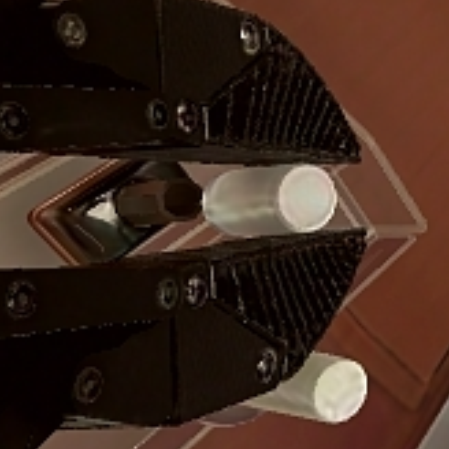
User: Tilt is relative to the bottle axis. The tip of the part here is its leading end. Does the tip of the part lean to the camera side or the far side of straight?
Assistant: It leans to the camera side, by 5°.

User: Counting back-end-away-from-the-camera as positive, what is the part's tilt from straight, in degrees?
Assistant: 5 degrees

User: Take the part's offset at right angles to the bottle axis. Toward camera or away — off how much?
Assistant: 3 mm away from the camera.

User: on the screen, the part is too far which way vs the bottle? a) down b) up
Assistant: a

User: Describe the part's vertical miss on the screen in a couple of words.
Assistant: Too far down
